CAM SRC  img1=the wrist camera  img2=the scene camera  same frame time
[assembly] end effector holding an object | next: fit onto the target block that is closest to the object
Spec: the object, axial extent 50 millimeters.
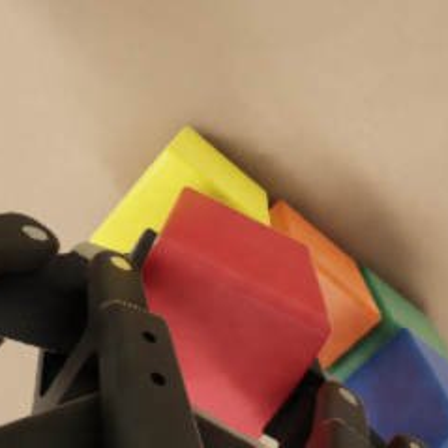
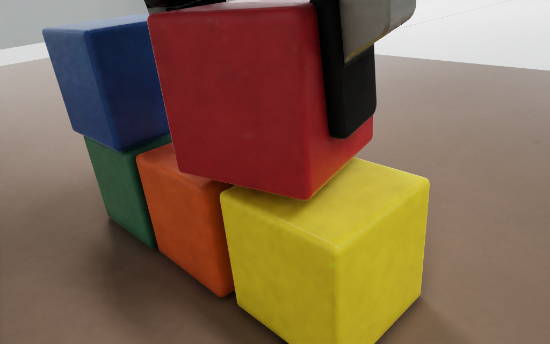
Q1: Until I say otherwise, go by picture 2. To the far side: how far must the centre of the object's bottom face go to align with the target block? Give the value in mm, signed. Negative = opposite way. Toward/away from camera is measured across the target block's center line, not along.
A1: -11

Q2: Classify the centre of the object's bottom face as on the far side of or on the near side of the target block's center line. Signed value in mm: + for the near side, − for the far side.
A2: -11

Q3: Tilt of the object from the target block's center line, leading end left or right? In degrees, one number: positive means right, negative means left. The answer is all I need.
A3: 0

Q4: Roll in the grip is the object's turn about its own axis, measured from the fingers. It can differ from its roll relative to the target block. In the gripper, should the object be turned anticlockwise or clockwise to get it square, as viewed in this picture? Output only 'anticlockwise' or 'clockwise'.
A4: clockwise

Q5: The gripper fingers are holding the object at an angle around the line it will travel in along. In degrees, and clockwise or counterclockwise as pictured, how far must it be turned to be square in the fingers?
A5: 6 degrees, clockwise

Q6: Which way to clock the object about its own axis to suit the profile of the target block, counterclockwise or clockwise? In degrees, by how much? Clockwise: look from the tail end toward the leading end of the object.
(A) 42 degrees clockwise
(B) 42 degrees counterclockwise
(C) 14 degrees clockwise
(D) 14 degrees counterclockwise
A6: C
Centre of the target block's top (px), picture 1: [178, 238]
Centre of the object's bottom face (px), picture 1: [216, 271]
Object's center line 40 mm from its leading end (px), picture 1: [206, 340]
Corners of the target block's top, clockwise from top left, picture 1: [167, 145], [272, 233], [187, 320], [86, 242]
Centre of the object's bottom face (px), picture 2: [279, 156]
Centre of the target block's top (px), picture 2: [322, 184]
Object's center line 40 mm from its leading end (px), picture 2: [267, 35]
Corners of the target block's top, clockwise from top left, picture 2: [216, 191], [315, 144], [432, 177], [334, 249]
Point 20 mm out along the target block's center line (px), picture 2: [320, 126]
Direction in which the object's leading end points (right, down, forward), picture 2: [0.09, 0.90, 0.43]
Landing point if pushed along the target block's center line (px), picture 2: [280, 172]
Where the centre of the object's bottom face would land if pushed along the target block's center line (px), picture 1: [217, 263]
